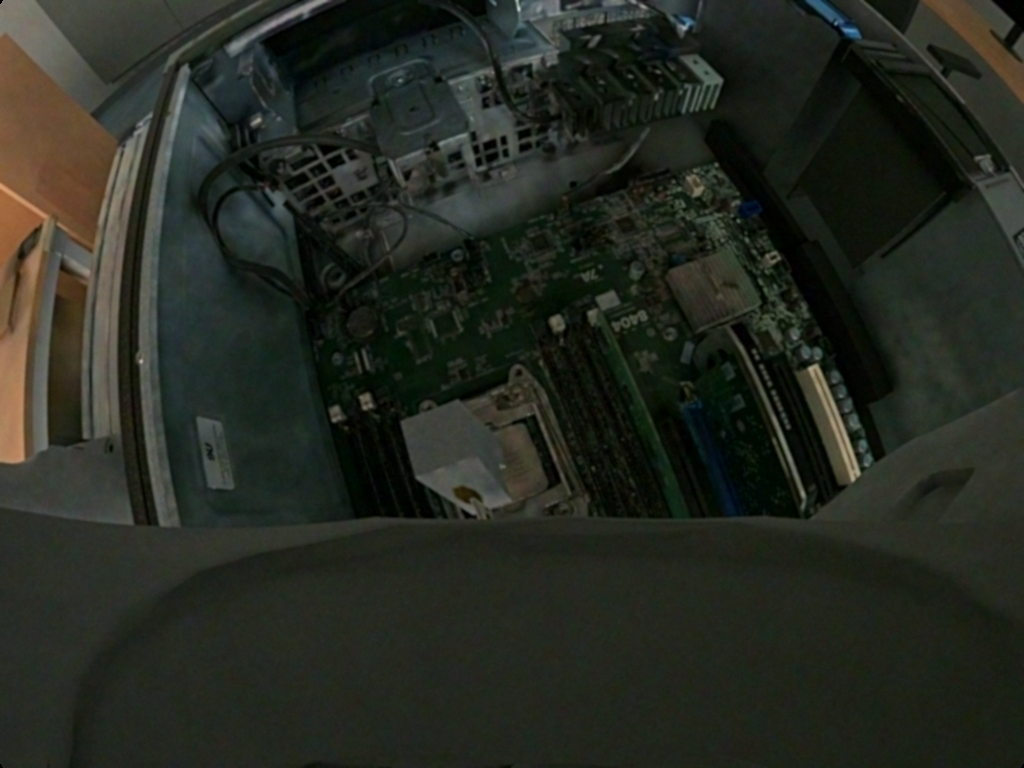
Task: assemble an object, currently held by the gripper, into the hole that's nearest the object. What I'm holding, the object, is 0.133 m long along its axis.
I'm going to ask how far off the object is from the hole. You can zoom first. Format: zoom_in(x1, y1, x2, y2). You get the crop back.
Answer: zoom_in(420, 450, 520, 550)
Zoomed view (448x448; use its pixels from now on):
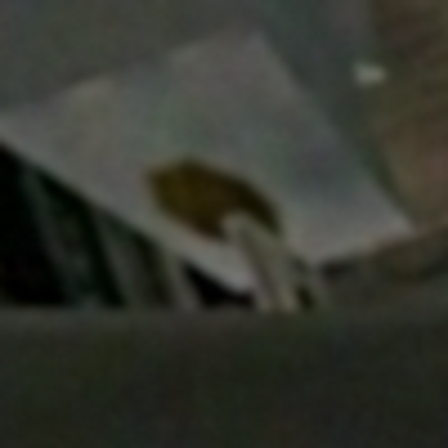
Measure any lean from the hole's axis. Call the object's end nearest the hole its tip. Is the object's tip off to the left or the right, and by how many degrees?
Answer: The left, 6°
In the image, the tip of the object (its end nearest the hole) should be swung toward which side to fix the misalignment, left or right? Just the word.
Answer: right
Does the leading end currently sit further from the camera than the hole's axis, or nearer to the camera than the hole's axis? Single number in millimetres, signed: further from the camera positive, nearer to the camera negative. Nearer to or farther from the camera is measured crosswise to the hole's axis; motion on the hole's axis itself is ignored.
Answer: -12.8
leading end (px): (273, 246)
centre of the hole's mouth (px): (221, 209)
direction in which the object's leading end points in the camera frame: [-0.42, -0.81, 0.40]
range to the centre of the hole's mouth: 16.4 cm
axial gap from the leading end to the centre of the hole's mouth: 7.0 mm
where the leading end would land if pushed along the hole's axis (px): (245, 161)
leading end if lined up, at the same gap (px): (248, 288)
